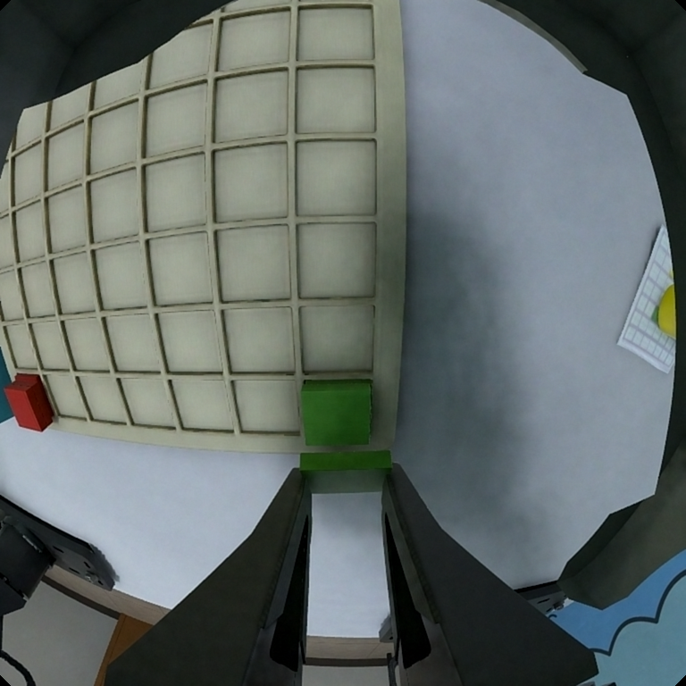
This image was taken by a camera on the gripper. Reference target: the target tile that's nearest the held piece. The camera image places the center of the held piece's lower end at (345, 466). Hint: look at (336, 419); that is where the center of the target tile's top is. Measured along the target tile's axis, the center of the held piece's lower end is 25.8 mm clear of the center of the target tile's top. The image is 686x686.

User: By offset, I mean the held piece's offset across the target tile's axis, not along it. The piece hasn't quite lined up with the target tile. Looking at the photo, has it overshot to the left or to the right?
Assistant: It has overshot to the right.
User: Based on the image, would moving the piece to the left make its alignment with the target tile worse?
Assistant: No
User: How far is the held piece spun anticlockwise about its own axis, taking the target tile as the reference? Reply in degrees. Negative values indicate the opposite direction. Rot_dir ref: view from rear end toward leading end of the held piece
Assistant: 0
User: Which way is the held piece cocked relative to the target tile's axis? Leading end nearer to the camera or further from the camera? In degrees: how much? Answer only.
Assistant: Nearer, 28°
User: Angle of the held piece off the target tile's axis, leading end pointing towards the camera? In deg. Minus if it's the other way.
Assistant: 28
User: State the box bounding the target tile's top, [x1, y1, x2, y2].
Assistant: [299, 389, 371, 446]
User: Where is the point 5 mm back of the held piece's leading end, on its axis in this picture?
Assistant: (346, 481)
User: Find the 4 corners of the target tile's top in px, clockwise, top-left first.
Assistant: (299, 391), (371, 389), (369, 445), (305, 446)
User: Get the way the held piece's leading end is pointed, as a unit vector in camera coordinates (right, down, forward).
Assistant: [-0.03, -0.75, 0.66]
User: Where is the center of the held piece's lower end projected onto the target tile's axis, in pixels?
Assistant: (336, 466)
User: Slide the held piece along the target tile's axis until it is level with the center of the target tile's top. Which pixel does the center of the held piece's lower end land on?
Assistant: (344, 419)
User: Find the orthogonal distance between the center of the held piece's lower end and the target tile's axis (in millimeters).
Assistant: 2.8 mm
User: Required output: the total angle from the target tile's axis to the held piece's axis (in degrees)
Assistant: 28°
